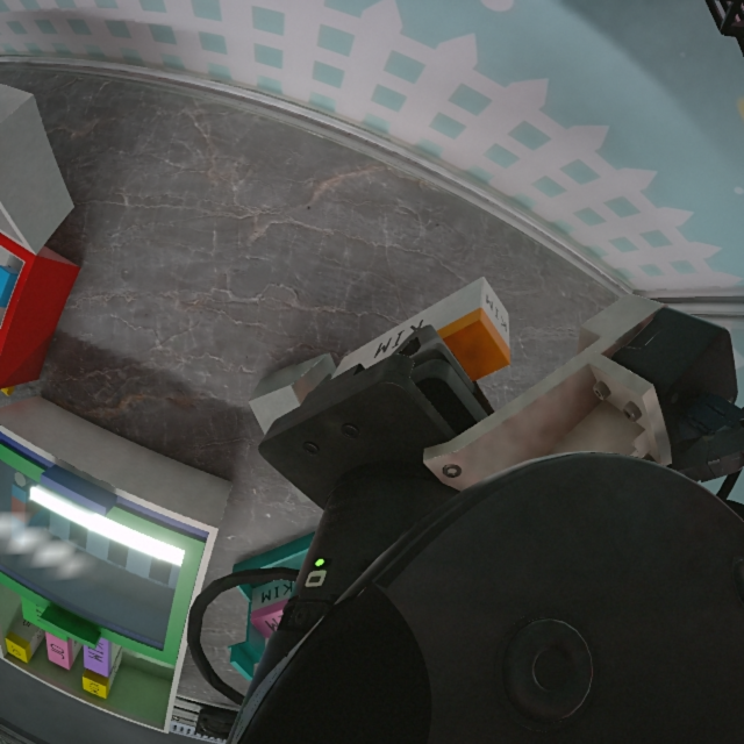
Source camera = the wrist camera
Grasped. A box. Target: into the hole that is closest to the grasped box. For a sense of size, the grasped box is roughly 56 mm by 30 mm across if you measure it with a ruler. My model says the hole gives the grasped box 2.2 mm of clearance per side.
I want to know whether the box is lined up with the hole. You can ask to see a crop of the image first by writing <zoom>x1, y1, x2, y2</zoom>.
<zoom>230, 240, 520, 530</zoom>
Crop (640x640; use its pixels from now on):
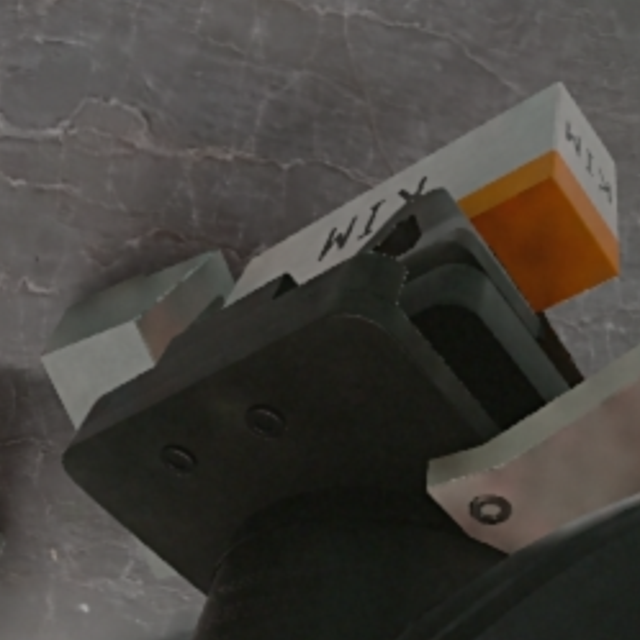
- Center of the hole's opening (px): (219, 365)
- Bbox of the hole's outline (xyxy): [168, 291, 260, 452]
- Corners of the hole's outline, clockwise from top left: (220, 291), (260, 379), (218, 452), (168, 347)
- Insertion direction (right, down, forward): [-0.91, 0.34, 0.23]
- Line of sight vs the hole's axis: 69°
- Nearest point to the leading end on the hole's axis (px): (252, 353)
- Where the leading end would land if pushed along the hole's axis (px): (219, 354)

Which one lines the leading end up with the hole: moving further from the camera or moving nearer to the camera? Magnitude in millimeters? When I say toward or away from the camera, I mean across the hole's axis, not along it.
Unclear from this view: probably between 6.0 mm nearer and 4.0 mm further. I'd look again from closer, or from another side.

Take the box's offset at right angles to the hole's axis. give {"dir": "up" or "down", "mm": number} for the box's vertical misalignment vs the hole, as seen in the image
{"dir": "up", "mm": 3.2}

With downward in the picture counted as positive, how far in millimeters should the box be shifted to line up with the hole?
+3.2 mm

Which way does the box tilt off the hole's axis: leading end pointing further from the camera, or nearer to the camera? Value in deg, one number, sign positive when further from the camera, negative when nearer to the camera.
21

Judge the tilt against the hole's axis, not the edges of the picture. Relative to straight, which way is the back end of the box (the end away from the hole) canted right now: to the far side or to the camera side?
Camera side

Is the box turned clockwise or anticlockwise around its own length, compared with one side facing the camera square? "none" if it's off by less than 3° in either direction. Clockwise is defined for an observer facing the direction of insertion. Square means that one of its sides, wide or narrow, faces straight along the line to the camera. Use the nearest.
Anticlockwise

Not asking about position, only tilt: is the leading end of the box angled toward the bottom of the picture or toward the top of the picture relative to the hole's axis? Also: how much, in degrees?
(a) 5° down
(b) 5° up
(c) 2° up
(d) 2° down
a

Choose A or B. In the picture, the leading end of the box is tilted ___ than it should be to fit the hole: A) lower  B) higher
A

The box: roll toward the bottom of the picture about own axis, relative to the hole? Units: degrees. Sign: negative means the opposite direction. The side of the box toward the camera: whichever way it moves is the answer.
15
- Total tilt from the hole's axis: 22°
